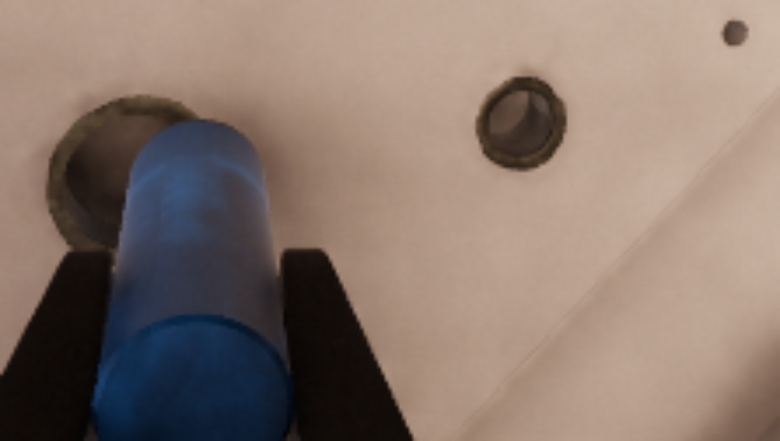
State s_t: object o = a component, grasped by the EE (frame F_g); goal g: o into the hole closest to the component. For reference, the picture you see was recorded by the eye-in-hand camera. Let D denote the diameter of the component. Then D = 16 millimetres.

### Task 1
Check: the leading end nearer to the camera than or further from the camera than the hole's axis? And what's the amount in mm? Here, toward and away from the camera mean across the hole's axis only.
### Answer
nearer, 0.6 mm

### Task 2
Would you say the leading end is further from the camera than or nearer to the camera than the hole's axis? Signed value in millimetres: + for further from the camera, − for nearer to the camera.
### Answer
-0.6

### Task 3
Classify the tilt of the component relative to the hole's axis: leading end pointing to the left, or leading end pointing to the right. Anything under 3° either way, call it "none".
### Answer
right

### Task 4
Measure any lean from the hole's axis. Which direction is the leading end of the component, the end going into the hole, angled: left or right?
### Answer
right

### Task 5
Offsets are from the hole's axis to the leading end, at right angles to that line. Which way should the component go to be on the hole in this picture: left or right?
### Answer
left

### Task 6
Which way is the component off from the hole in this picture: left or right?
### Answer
right
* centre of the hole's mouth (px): (135, 183)
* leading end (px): (197, 182)
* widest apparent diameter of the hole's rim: 145 px
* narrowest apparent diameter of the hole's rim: 133 px
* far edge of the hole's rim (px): (147, 249)
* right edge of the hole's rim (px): (205, 168)
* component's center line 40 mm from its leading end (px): (195, 354)
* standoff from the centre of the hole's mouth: 5.4 mm
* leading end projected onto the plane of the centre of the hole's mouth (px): (193, 166)
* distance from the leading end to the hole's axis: 7.3 mm
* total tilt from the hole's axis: 5°
